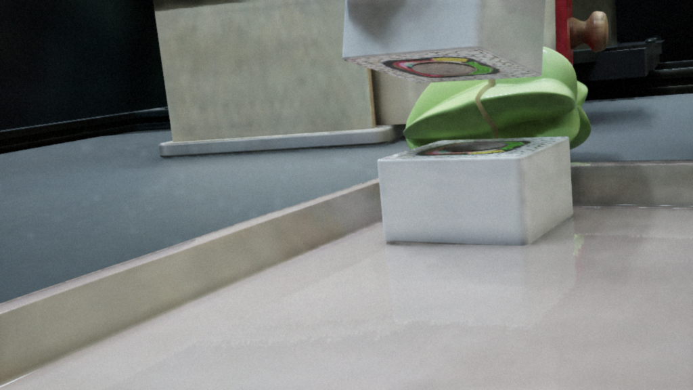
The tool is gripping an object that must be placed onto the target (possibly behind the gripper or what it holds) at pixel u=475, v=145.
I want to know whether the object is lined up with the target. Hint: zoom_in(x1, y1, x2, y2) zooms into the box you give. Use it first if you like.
zoom_in(200, 0, 590, 390)
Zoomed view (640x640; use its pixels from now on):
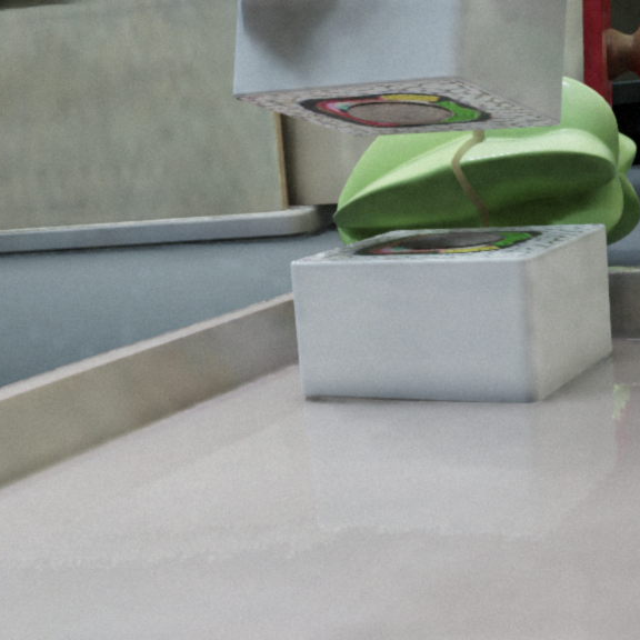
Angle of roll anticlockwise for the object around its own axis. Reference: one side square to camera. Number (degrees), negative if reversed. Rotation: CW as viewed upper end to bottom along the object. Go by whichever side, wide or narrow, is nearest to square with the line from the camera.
-29
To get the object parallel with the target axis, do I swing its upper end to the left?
yes
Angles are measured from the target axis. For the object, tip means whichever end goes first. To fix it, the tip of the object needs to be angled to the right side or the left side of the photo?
It needs to be angled to the right side.
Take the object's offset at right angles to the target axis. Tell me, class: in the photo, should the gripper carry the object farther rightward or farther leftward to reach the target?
It should carry it farther rightward.
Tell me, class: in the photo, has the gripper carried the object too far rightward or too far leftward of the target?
It has carried it too far leftward.
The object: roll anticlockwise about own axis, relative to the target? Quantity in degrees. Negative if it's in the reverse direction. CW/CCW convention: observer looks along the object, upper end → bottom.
-3
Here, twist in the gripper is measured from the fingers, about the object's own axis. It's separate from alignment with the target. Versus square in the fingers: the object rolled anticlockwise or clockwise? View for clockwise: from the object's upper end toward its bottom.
anticlockwise
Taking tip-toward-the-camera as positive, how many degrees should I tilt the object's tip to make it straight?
-12 degrees
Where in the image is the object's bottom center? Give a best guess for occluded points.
(399, 115)
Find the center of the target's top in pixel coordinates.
(451, 238)
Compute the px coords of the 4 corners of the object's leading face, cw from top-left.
(227, 100), (457, 82), (564, 129), (354, 140)
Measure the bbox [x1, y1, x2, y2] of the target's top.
[283, 219, 610, 259]
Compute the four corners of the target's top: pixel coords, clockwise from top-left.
(283, 259), (392, 227), (610, 219), (527, 254)
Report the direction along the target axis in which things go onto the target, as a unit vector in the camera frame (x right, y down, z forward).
[0.10, 0.98, 0.16]
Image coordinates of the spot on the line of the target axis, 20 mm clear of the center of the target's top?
(441, 105)
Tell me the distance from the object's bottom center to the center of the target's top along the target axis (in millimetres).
19.2
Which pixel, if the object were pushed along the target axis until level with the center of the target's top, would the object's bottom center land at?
(408, 241)
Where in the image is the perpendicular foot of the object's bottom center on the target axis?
(442, 111)
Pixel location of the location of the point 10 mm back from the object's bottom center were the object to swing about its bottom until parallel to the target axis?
(394, 47)
